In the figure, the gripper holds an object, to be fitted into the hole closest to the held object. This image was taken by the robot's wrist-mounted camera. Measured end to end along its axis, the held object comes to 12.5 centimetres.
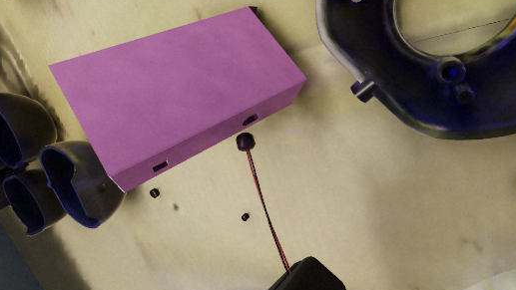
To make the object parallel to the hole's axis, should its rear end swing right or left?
Right
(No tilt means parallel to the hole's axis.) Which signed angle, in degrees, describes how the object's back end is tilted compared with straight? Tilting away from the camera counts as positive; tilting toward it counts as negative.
-12°
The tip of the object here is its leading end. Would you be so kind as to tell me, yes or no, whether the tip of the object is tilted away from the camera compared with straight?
Yes
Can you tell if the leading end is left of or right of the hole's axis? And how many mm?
Left, 5.5 mm
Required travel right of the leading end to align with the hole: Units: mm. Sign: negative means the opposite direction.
5.5
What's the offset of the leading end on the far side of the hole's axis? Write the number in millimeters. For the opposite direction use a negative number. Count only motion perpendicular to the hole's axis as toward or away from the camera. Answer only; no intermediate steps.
-1.3
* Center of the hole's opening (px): (251, 119)
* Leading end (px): (244, 135)
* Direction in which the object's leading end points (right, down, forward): [-0.31, -0.86, 0.40]
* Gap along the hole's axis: 3.7 mm
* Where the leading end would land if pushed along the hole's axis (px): (238, 127)
